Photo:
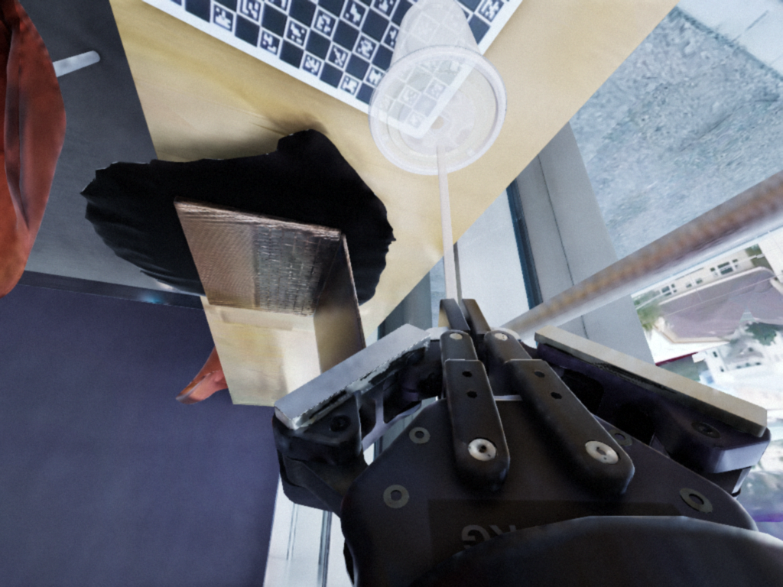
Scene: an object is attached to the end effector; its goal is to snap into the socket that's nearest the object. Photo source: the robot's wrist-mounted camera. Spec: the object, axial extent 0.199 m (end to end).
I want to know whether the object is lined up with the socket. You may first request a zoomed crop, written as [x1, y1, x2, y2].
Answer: [390, 80, 490, 180]
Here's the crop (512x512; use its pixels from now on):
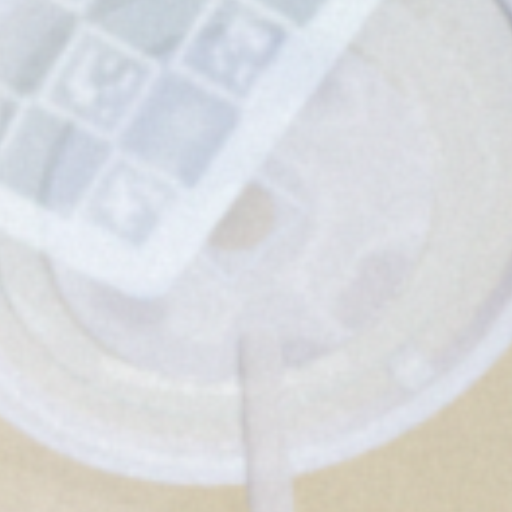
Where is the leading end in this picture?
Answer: (258, 342)
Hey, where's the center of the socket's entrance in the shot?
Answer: (228, 227)
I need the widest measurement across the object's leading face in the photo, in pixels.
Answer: 44 px
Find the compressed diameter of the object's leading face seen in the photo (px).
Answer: 36 px
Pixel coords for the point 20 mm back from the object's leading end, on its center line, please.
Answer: (265, 442)
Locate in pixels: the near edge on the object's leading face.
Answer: (256, 324)
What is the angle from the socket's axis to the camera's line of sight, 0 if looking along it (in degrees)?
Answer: 36°
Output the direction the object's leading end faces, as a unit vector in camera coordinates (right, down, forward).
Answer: [0.02, -0.88, 0.47]
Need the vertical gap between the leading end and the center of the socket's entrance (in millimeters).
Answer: 23 mm
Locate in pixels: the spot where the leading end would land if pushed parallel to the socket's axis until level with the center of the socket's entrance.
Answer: (249, 237)
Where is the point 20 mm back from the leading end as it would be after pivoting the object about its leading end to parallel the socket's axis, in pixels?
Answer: (266, 443)
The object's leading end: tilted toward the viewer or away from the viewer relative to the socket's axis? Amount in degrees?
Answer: Away, 1°
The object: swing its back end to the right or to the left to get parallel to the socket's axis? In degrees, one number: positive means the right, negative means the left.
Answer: 0
